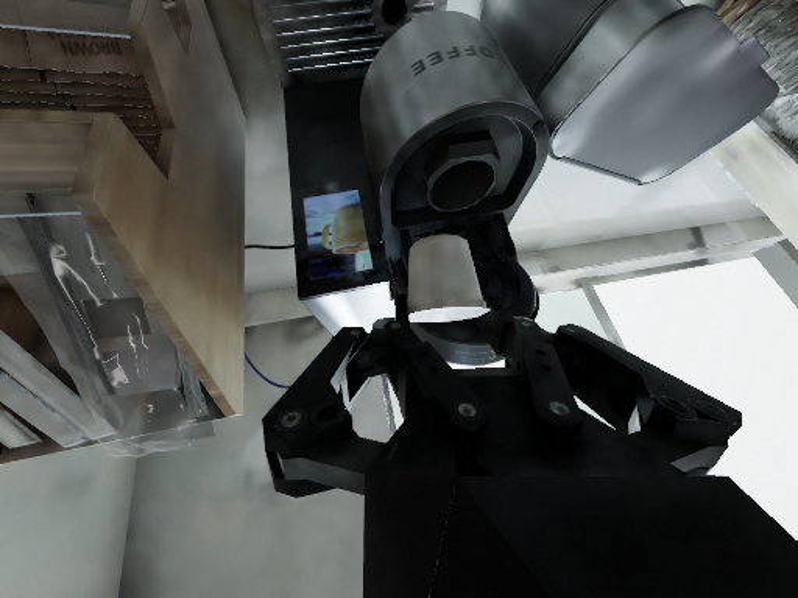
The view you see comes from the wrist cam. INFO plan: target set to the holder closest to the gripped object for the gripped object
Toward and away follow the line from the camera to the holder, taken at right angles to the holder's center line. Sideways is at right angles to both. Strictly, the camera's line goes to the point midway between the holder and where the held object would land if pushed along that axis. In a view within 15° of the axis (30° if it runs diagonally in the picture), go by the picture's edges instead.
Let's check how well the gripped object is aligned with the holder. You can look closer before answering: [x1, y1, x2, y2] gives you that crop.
[260, 120, 520, 380]
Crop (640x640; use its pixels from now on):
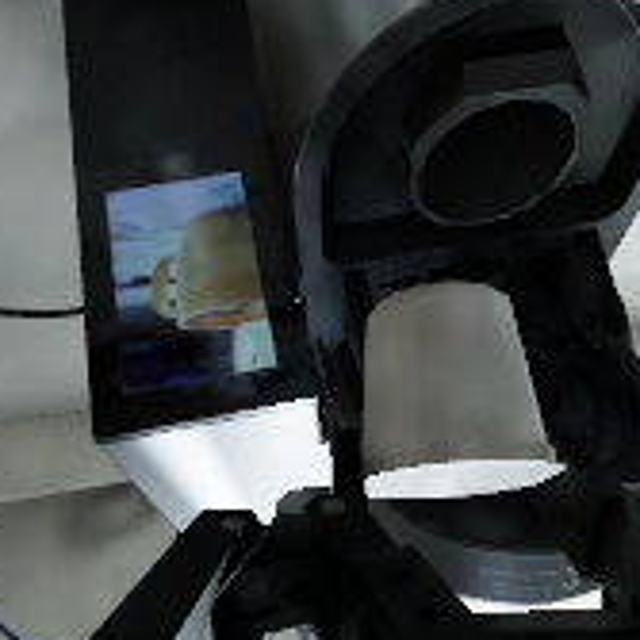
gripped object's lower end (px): (438, 313)
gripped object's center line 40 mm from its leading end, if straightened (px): (482, 454)
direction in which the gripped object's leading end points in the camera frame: [-0.07, -0.97, 0.23]

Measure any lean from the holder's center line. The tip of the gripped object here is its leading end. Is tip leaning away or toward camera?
toward

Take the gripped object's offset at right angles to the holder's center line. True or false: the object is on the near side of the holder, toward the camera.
True

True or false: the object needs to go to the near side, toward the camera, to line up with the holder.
False
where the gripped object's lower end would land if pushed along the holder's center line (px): (395, 177)
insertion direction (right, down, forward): [-0.21, -0.91, 0.37]
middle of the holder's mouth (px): (495, 165)

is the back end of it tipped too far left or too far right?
left
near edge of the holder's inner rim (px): (481, 108)

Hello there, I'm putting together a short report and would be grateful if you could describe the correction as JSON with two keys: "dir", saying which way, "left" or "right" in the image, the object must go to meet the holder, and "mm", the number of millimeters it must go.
{"dir": "right", "mm": 27.1}

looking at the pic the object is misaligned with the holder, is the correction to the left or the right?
to the right
